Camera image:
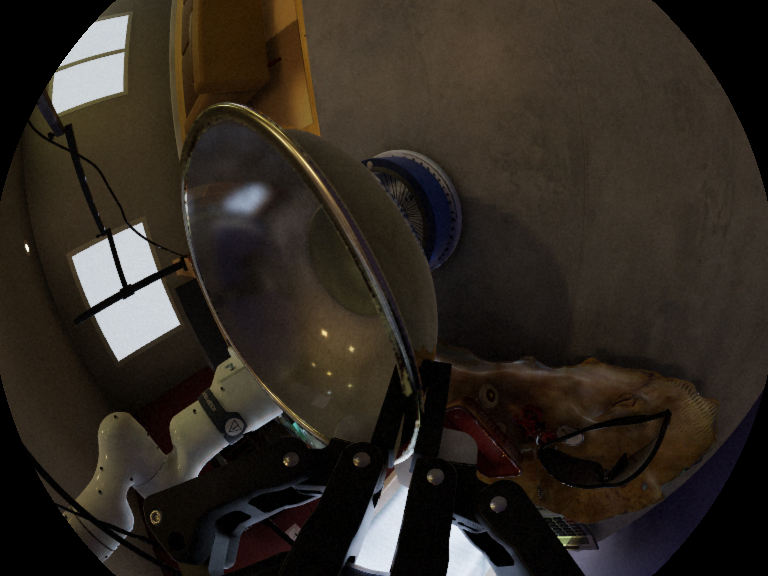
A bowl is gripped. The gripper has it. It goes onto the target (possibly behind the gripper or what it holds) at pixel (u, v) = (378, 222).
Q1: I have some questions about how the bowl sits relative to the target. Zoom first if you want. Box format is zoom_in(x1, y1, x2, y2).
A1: zoom_in(230, 100, 520, 390)
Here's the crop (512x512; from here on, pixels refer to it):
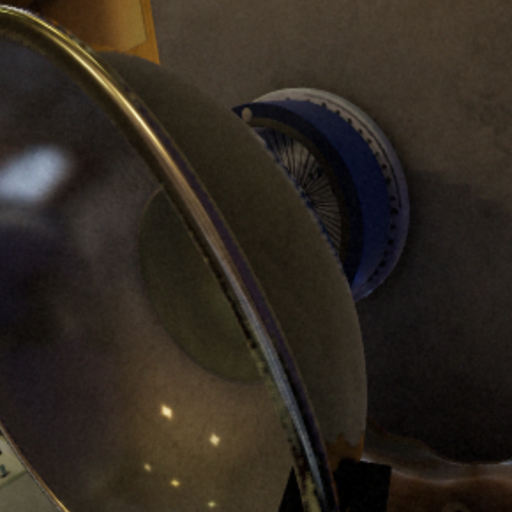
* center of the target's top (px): (261, 217)
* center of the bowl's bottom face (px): (210, 286)
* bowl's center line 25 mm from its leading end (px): (160, 313)
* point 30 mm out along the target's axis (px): (210, 237)
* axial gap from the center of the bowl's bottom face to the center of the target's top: 35 mm
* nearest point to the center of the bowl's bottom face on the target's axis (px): (200, 241)
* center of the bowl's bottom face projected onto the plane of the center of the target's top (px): (268, 256)
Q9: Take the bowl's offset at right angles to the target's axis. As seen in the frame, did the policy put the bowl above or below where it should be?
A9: Below
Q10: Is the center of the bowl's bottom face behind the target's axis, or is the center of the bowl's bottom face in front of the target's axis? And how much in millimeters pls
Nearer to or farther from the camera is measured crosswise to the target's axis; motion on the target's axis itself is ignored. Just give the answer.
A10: 6 mm behind
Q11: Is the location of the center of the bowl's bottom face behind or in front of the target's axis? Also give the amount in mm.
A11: 6 mm behind
